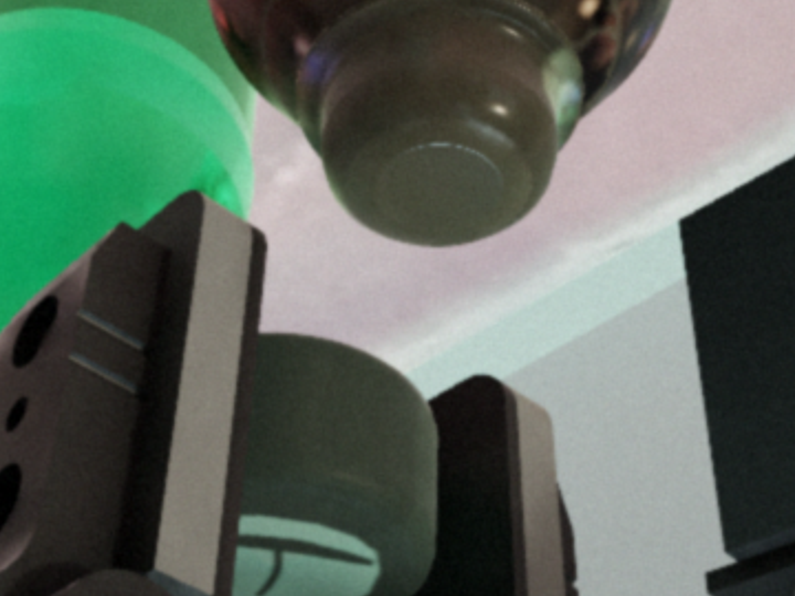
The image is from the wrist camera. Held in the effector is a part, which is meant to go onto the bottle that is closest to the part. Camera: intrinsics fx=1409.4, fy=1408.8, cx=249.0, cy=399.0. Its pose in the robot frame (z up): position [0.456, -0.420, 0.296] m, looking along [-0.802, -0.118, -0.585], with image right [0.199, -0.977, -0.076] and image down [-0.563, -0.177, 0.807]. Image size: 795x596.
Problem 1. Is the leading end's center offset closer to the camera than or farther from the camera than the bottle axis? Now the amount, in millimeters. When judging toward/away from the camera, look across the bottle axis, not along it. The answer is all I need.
closer, 5 mm

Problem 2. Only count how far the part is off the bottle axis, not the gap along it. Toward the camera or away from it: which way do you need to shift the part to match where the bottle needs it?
Away

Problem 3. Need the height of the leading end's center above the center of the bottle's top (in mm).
35 mm

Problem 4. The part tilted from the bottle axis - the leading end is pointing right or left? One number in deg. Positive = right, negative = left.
-1

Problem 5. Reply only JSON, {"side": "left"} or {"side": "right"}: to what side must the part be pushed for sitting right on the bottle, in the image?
{"side": "right"}

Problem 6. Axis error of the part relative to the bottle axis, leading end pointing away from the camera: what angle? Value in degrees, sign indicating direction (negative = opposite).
0

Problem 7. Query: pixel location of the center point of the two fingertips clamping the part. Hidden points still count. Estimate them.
[308, 401]

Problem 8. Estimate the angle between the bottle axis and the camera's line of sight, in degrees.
45°

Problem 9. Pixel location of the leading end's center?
[281, 423]

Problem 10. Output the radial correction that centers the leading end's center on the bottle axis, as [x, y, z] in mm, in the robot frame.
[-1.0, -15.5, 0.0]

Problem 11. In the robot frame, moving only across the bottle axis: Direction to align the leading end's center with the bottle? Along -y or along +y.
-y

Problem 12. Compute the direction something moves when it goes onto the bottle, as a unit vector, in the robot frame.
[0.00, 0.00, -1.00]

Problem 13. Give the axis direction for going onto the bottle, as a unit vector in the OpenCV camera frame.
[0.08, -0.81, 0.59]

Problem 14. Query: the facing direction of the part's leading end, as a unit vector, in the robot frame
[0.00, 0.01, -1.00]

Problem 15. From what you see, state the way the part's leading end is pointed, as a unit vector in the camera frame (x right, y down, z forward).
[0.06, -0.81, 0.59]

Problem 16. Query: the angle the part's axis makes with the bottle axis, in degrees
1°
